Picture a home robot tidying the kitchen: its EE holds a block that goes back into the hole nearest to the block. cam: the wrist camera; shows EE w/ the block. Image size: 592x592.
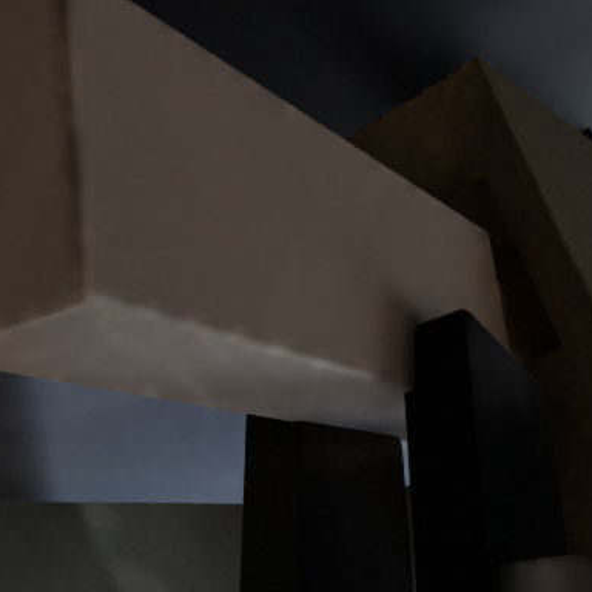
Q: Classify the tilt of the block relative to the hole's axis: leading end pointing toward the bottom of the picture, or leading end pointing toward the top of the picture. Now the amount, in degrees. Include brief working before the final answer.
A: Leading end at (452, 337)
50 mm back along its center line: (214, 242)
If it were straight, that would be at (224, 318)
The difference has a component of 73.3 px toward the top of the picture
At about 11.71 px/mm, that's 73.3 / 11.71 = 6.3 mm
Its back end leans asin(6.3 / 50) = 7° that way, so its leading end points toward the bottom of the picture
So: Down, 7°

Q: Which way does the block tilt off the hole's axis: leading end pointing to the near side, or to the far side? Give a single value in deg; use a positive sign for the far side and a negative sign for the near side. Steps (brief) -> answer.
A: If it were straight, the block would be seen about 23° from end-on
It's seen about 26° from end-on
Its back end leans 26 - 23 = 3° to the far side, so its leading end points to the near side
So: -3

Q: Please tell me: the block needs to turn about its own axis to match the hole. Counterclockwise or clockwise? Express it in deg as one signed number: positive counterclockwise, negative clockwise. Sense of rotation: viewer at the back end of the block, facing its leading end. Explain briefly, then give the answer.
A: Across its leading end, its midline runs from (437, 247) to (469, 432)
Matched to the hole, that would run from (421, 254) to (487, 426)
So it's rolled about 12° clockwise
So: 12

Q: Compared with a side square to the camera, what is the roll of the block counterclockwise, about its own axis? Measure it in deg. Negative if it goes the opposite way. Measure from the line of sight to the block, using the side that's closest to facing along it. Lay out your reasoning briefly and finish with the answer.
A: Across its leading end, its midline runs from (437, 247) to (469, 432)
Square to the camera, that would run from (488, 247) to (417, 427)
So it's rolled about 34° counterclockwise
So: 34

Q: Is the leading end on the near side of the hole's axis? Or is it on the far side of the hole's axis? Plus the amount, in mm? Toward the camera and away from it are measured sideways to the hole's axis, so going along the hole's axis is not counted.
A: Near side, 1.0 mm

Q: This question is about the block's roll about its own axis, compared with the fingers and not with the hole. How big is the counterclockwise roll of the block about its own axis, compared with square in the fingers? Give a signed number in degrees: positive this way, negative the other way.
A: -3

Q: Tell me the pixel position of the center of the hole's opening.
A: (472, 285)

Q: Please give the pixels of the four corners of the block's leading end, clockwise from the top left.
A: (387, 262), (489, 230), (524, 419), (416, 444)

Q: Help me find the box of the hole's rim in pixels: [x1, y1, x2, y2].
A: [389, 175, 562, 396]

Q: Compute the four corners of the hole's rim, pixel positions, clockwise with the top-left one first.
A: (389, 230), (483, 175), (562, 346), (461, 396)

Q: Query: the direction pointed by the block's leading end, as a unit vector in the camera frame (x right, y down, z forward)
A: [0.44, 0.20, 0.88]

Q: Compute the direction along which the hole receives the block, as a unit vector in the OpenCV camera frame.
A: [0.42, 0.07, 0.91]

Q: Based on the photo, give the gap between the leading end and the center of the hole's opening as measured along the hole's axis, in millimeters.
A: 6.5 mm

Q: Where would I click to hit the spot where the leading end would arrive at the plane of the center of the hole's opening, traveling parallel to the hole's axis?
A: (472, 338)

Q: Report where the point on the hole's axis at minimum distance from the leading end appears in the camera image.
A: (453, 281)
